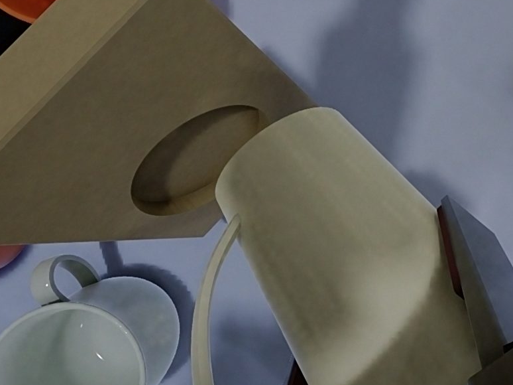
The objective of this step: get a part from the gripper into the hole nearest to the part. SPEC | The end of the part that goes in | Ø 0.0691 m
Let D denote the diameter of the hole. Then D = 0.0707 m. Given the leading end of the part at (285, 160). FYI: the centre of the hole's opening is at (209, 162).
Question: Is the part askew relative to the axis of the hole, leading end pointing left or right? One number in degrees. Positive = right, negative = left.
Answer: 5.9
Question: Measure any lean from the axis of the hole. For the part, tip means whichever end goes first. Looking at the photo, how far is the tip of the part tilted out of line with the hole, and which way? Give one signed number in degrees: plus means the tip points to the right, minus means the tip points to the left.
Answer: 5.9°
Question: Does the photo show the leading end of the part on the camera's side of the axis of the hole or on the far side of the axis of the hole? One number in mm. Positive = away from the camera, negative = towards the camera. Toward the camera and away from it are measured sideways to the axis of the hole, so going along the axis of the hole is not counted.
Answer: -5
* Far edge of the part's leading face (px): (298, 183)
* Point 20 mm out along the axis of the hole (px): (232, 191)
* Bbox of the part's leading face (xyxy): [214, 106, 343, 208]
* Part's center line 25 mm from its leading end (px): (315, 201)
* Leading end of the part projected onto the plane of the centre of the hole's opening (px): (250, 123)
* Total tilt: 6.0°
